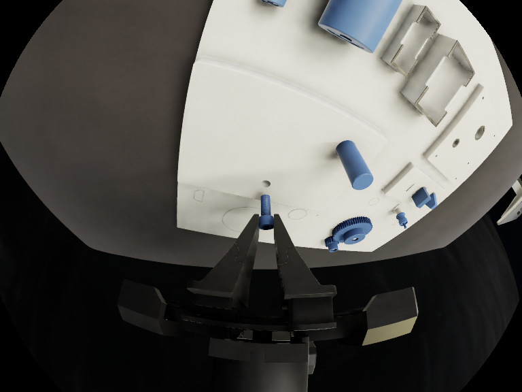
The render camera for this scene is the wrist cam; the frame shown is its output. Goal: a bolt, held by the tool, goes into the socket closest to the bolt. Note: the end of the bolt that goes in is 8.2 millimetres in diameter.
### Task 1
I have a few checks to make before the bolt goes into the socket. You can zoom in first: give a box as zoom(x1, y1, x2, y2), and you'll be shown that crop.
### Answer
zoom(220, 140, 320, 240)
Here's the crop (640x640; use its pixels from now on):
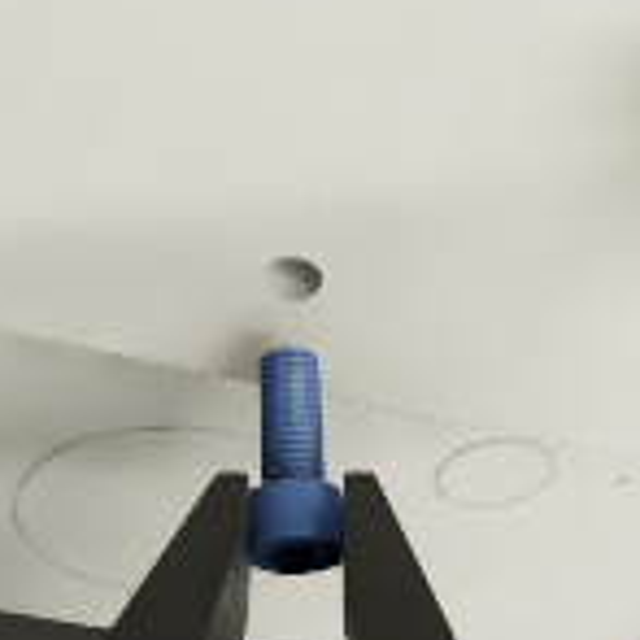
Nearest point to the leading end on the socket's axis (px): (290, 326)
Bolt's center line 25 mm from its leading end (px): (295, 532)
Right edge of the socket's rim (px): (321, 279)
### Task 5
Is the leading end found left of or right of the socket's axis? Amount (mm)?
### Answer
Left, 0.4 mm
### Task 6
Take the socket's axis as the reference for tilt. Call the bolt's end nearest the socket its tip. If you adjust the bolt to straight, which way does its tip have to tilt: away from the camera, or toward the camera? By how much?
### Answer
Away from the camera, 7 degrees
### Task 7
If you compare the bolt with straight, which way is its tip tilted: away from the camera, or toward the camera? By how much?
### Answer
Toward the camera, 7 degrees
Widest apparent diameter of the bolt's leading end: 60 px
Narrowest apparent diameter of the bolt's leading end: 32 px
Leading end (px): (289, 362)
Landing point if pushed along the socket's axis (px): (286, 318)
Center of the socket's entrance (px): (287, 281)
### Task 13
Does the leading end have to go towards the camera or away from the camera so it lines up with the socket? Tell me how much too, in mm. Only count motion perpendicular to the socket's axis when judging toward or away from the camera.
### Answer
Towards, 7.6 mm
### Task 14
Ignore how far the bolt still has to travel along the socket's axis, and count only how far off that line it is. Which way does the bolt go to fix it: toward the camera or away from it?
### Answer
Toward the camera, 7.6 mm.
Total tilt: 7°
